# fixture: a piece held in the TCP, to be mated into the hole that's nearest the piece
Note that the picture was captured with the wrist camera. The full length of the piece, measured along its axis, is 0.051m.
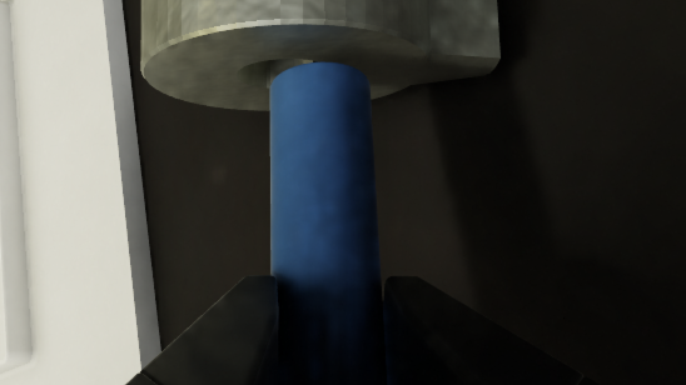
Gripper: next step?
Tilt the piece's back end 13.0 degrees away from the camera, pivoting on its leading end. Move the piece 5.2 mm left and 7.4 mm away from the camera. Then push it straight in.
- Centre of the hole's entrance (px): (284, 74)
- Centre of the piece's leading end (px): (319, 81)
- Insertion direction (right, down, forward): [-0.01, -0.99, 0.16]
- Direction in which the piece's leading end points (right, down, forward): [0.01, -0.93, 0.37]
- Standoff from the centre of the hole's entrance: 3.5 mm
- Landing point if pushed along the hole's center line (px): (318, 58)
